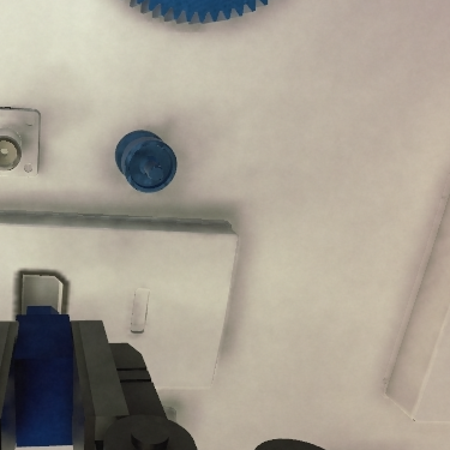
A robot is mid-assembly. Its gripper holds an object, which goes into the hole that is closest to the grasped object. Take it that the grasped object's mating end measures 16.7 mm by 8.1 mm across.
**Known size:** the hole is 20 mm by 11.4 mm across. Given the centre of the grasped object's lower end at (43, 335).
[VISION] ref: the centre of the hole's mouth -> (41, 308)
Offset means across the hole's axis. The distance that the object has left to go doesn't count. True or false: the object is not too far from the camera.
True
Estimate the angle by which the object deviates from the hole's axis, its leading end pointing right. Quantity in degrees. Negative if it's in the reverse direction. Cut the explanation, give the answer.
+1
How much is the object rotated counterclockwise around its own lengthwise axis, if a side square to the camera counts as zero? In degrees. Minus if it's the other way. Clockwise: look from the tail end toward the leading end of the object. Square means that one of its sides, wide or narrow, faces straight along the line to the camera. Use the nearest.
0
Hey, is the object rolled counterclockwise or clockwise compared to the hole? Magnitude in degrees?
Counterclockwise, 4 degrees
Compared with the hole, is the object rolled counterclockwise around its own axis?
Yes
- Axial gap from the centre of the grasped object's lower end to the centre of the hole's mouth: 19.3 mm
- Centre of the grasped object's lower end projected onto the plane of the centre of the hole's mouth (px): (42, 299)
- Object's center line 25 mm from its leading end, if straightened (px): (46, 401)
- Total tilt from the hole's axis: 1 degree
